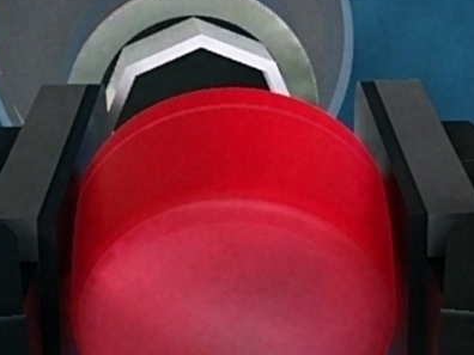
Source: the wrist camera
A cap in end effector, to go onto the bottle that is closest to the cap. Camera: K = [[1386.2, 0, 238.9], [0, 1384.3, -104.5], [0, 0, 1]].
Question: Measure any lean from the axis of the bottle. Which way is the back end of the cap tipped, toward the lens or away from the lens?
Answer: Away from the lens
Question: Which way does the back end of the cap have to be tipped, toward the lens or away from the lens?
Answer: Toward the lens
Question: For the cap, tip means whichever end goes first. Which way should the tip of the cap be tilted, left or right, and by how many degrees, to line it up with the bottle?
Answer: Left, 11 degrees
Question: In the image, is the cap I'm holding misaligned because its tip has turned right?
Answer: Yes
